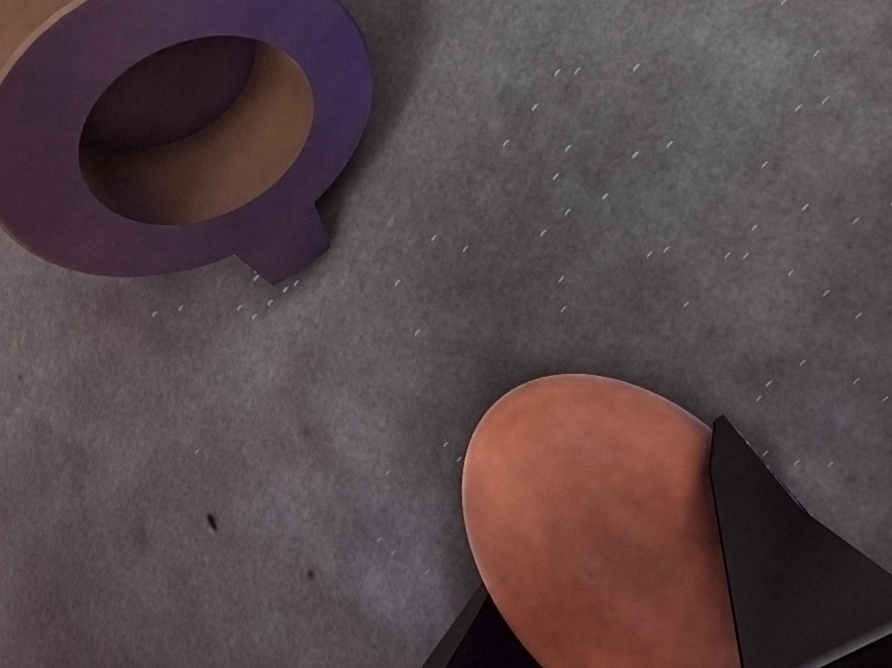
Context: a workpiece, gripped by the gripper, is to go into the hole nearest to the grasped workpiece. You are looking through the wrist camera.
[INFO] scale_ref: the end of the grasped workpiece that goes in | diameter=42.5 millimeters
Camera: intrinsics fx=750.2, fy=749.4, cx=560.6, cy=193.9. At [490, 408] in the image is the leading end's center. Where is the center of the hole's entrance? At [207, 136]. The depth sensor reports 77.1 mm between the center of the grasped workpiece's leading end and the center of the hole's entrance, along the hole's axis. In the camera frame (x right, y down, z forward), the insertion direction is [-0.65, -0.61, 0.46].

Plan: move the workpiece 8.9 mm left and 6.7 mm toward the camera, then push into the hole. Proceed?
Not yet. Swing the workpiece's rear end 8 deg left and 24 deg toward the camera, pivoting on its leading end. Then make that move, and push it straight in.
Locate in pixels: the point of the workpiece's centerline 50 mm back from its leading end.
[723, 629]
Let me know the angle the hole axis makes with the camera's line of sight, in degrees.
43 deg
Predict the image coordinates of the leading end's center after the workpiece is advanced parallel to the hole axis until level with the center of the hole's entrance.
[262, 130]
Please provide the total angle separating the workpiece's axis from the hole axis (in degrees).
26 deg
